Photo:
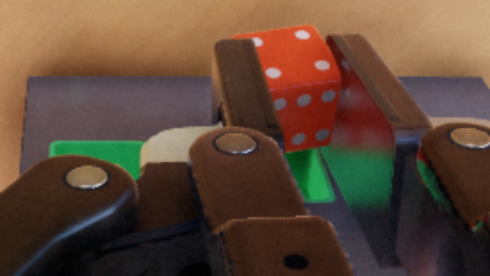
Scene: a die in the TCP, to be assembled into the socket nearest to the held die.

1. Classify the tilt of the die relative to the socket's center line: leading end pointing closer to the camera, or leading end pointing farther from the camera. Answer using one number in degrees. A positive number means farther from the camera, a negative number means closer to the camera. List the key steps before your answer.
Leading end at [279, 124]
10 mm back along its center line: [285, 78]
If it were straight, that would be at [284, 73]
The difference has a component of 4.5 px closer to the camera
At about 3.07 px/mm, that's 4.5 / 3.07 = 1.5 mm
Its rear end leans asin(1.5 / 10) = 9° that way, so its leading end points farther from the camera
So: 9

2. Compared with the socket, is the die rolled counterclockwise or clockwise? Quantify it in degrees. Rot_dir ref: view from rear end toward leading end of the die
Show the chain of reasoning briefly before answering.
Across its leading end, its midline runs from [236, 131] to [321, 117]
Matched to the socket, that would run from [234, 125] to [324, 123]
So it's rolled about 12° counterclockwise
So: Counterclockwise, 12 degrees

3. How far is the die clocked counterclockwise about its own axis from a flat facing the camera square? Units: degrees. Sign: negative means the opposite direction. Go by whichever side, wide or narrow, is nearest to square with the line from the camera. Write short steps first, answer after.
Across its leading end, its midline runs from [236, 131] to [321, 117]
Square to the camera, that would run from [234, 117] to [325, 130]
So it's rolled about 26° counterclockwise
So: 26

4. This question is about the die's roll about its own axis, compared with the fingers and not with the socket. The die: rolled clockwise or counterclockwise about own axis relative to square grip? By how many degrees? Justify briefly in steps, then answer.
Across its leading end, its midline runs from [236, 131] to [321, 117]
Square in the fingers, that would run from [234, 125] to [324, 123]
So it's rolled about 11° counterclockwise
So: Counterclockwise, 11 degrees

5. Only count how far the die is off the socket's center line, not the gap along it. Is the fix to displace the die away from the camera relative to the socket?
No

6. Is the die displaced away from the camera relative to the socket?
Yes
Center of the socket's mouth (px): [274, 170]
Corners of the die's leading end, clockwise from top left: [222, 102], [304, 89], [339, 147], [252, 162]
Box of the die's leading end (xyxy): [222, 89, 339, 162]
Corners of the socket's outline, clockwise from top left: [222, 143], [311, 143], [331, 199], [234, 199]
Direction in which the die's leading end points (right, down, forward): [0.02, 0.82, 0.58]
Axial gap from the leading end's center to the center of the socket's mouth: 7.2 mm
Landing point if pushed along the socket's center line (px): [275, 159]
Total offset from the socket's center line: 3.3 mm
